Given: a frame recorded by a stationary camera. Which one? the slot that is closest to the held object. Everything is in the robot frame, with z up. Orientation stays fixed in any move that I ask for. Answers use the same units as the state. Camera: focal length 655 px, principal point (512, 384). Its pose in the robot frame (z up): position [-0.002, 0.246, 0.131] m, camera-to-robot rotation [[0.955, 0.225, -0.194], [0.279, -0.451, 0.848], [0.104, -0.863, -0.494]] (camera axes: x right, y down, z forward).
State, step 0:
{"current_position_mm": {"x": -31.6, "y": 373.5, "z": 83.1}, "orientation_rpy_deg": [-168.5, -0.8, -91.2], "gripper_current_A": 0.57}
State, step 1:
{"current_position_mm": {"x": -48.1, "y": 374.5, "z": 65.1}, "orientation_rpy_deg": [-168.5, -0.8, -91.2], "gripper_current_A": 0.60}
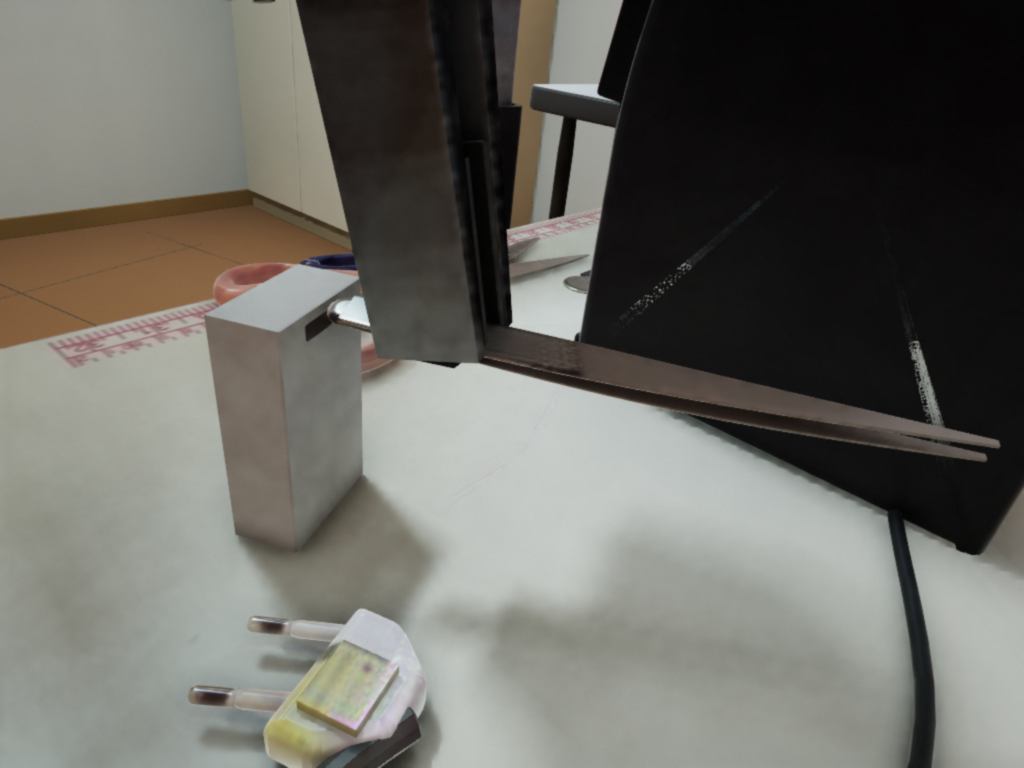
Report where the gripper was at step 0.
{"x": -31.6, "y": 373.5, "z": 83.1}

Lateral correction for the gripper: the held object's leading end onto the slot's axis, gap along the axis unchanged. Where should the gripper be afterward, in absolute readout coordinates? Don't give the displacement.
{"x": -48.1, "y": 374.3, "z": 59.7}
